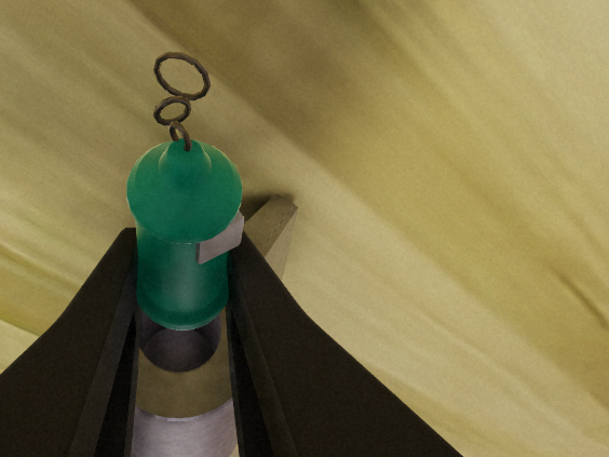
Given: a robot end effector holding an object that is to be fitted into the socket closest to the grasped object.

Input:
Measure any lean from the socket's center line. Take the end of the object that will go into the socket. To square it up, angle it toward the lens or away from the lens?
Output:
Toward the lens
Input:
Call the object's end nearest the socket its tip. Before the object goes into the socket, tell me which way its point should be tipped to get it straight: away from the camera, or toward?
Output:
Toward
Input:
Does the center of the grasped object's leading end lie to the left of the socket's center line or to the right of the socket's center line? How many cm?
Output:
0.05 cm right
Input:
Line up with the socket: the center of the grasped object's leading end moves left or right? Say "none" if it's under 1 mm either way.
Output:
none
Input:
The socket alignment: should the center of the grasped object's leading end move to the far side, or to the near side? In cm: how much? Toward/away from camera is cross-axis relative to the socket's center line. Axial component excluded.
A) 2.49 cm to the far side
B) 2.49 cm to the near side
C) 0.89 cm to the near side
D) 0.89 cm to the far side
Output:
D
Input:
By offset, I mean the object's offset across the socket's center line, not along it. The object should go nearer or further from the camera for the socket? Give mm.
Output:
Further, 8.9 mm.
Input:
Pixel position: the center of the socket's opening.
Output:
[178, 326]
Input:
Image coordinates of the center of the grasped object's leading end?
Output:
[182, 279]
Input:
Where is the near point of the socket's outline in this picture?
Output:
[177, 372]
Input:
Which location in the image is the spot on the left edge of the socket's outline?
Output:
[135, 325]
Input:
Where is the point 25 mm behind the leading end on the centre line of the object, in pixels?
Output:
[183, 207]
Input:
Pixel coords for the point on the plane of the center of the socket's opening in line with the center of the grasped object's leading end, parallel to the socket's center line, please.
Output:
[179, 365]
